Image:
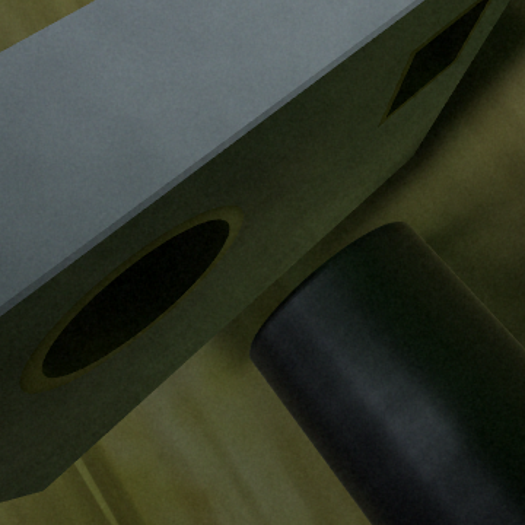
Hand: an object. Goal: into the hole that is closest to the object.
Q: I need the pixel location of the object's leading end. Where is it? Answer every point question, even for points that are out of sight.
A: (331, 289)
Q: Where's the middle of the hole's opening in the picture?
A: (145, 296)
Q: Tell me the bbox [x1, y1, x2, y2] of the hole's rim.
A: [42, 219, 229, 377]
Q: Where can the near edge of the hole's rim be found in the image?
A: (110, 282)
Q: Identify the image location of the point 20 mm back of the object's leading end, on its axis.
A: (417, 392)
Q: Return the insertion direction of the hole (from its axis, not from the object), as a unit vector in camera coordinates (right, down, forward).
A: [-0.71, -0.69, 0.15]
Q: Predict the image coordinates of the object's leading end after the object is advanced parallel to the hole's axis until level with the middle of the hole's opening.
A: (250, 206)
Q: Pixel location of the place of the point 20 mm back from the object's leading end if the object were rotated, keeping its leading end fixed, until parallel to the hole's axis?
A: (423, 384)
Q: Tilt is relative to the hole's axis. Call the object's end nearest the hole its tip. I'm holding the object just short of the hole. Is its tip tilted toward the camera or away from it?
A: Away from the camera.
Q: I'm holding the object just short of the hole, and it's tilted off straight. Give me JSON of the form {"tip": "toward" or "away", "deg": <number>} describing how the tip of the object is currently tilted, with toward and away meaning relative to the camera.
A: {"tip": "away", "deg": 9}
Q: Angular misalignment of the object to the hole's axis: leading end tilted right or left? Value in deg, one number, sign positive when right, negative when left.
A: 5
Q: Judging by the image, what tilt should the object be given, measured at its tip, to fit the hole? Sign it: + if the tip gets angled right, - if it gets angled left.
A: -5°
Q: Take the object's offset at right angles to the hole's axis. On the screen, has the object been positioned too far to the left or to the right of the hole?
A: It has been positioned too far to the right.
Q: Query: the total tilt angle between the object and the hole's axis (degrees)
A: 10
